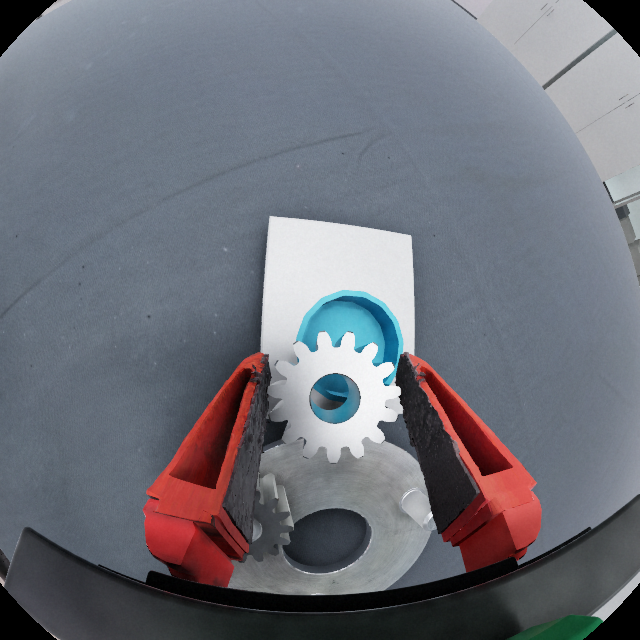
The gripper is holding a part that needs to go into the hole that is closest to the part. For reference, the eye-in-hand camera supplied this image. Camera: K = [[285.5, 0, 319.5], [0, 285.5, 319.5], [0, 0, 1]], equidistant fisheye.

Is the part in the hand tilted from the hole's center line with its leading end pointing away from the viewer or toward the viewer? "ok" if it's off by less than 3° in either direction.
away

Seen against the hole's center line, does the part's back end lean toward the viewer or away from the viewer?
toward

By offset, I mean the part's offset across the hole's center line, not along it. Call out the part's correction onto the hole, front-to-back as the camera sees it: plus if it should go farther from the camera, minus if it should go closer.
+9 mm

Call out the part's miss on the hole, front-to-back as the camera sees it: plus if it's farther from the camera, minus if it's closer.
-9 mm

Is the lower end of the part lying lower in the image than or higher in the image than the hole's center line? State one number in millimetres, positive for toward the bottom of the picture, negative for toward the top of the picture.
20

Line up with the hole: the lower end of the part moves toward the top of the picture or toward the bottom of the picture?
up
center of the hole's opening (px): (353, 346)
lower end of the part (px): (329, 391)
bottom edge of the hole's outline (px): (341, 397)
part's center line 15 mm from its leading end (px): (332, 395)
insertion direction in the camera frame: [-0.22, 0.10, 0.97]
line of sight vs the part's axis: 7°
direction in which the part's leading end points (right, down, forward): [-0.04, 0.15, 0.99]
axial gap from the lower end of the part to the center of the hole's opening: 10 mm
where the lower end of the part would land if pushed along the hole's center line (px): (323, 387)
